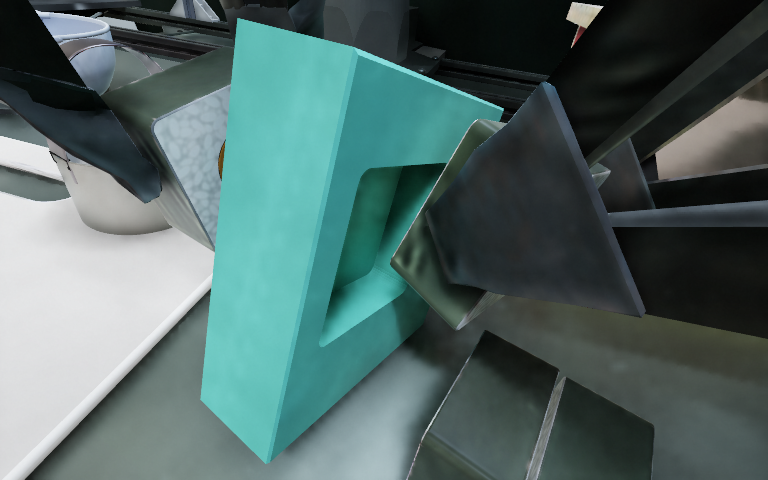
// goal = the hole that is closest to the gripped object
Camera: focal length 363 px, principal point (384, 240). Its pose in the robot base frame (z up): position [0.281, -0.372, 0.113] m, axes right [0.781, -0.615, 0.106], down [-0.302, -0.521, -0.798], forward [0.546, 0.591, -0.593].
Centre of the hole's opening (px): (390, 247)
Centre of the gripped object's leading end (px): (463, 193)
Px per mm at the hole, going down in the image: 4.2
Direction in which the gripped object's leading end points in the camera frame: [-0.66, -0.62, 0.42]
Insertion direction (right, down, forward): [-0.81, -0.41, 0.41]
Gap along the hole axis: 8.3 mm
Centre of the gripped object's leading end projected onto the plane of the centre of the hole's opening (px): (433, 181)
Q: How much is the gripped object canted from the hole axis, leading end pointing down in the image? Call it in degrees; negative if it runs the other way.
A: -14.2
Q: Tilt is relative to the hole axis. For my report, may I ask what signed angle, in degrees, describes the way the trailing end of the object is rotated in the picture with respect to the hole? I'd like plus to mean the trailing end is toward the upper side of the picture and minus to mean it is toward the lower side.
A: -14.2°
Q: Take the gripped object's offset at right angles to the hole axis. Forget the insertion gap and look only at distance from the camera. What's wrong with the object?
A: Too far from the camera.
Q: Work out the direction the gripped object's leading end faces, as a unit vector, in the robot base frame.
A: [-0.10, 0.98, 0.17]
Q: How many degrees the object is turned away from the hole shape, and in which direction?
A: 3.0° counterclockwise
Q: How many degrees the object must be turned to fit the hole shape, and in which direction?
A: 3.0° clockwise
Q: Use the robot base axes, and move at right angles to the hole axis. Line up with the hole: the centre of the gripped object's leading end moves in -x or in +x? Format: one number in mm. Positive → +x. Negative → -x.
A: -16.3
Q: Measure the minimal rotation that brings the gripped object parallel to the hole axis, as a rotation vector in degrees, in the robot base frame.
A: [-10, -3, 10]
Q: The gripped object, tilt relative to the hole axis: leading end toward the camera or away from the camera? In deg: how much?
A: Away, 3.0 degrees
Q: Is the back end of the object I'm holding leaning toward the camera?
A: Yes.
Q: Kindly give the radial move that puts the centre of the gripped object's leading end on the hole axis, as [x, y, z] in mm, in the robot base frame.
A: [-16.3, -4.8, -11.2]
